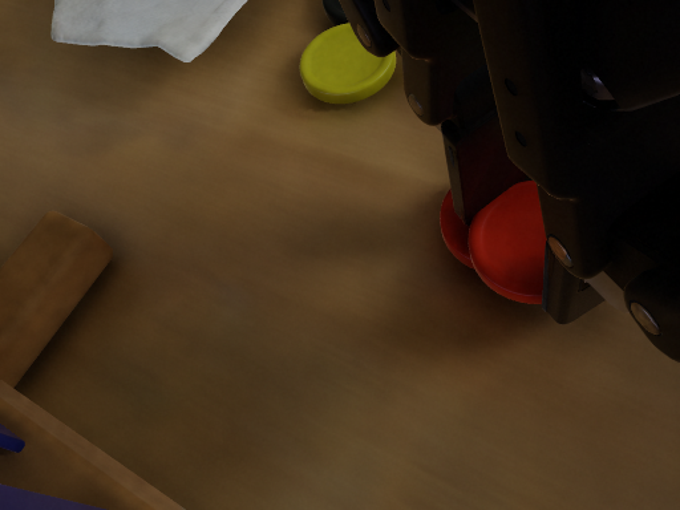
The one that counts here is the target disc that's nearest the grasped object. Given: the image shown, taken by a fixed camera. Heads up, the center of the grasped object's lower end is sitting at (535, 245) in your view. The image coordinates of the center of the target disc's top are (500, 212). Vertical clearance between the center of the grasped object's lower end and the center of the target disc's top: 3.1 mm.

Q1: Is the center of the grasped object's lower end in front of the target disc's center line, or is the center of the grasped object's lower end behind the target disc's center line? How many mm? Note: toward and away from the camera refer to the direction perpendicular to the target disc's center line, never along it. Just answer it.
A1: 11.4 mm in front
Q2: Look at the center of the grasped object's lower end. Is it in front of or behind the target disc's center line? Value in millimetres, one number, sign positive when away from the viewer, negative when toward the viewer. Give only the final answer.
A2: -11.4
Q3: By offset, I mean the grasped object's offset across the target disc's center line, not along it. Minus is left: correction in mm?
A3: -8.9 mm
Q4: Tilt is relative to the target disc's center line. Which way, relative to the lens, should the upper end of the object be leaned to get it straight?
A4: Away from the lens
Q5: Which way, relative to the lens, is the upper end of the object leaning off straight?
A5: Toward the lens
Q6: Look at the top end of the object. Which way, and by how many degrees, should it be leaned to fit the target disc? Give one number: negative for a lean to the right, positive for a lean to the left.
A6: -2.4°
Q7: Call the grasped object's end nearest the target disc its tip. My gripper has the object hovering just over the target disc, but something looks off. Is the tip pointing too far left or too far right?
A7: Too far right.
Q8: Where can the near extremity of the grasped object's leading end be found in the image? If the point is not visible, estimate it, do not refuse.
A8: (533, 305)
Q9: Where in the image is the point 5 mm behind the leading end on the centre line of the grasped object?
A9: (535, 236)
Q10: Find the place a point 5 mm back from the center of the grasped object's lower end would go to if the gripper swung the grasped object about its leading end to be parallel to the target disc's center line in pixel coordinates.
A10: (536, 235)
